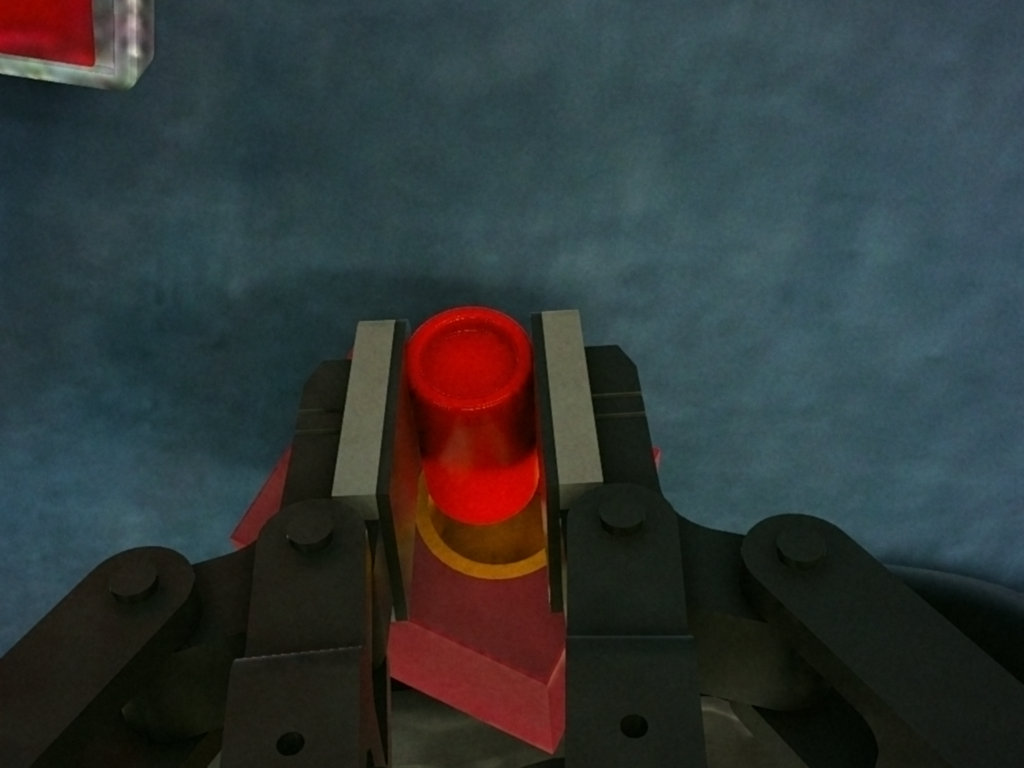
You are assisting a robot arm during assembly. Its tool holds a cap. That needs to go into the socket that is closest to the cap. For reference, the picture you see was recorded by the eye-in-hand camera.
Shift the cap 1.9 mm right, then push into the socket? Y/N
No. Swing the cap's back end 4.3° to the near side, pivoting on its leading end. Then make that move, and slide it straight in.

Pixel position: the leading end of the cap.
[482, 476]

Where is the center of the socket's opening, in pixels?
[498, 499]

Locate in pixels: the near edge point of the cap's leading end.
[489, 525]

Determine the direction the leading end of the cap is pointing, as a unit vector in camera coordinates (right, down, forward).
[0.04, 0.58, 0.81]

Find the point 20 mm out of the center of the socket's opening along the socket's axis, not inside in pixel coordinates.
[490, 439]
